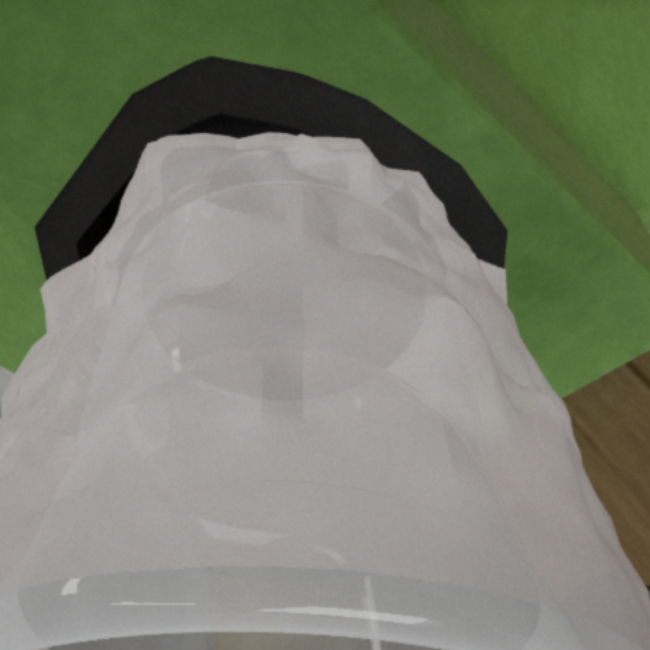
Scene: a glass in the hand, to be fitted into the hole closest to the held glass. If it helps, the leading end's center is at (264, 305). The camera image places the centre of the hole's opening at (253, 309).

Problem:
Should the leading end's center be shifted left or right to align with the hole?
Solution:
Left

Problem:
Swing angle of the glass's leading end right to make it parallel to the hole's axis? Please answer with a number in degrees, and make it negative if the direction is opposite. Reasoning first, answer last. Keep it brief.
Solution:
Leading end at (264, 305)
30 mm back along its center line: (253, 494)
If it were straight, that would be at (230, 487)
The difference has a component of 24.4 px right
At about 9.68 px/mm, that's 24.4 / 9.68 = 2.5 mm
Its back end leans asin(2.5 / 30) = 5° that way, so its leading end points left
Answer: 5

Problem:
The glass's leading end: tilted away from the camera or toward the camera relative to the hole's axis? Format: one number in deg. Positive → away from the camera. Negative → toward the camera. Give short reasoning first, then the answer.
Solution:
If it were straight, the glass would be seen about 39° from end-on
It's seen about 41° from end-on
Its back end leans 41 - 39 = 2° away from the camera, so its leading end points toward the camera
Answer: -2

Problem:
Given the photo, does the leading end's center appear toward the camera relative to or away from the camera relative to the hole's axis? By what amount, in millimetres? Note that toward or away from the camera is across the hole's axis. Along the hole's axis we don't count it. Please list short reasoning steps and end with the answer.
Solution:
Leading end at (264, 305), hole at (253, 309)
Gap along the axis ≈ 9.6 mm
Pushed straight in, it lands at (271, 264)
Its miss has a component of 46.8 px toward the camera
Scale that way ≈ 5.26 px/mm
Offset = 46.8 / 5.26 = 8.9 mm
Answer: 8.9 mm toward
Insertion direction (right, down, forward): [0.11, -0.65, 0.75]
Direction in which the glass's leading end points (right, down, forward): [0.03, -0.68, 0.73]
